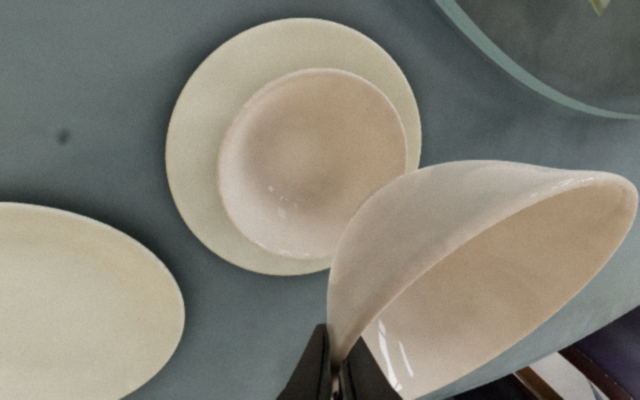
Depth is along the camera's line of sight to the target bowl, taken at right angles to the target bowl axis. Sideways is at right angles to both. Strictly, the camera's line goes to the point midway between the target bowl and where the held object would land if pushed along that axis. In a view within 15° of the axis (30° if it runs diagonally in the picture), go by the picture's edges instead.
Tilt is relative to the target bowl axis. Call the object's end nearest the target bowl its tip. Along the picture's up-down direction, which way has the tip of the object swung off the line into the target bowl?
Upward

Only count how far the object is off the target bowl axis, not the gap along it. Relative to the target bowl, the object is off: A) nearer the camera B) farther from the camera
B

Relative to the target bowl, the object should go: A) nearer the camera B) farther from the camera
A

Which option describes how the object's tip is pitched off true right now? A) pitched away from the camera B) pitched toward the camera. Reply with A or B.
B
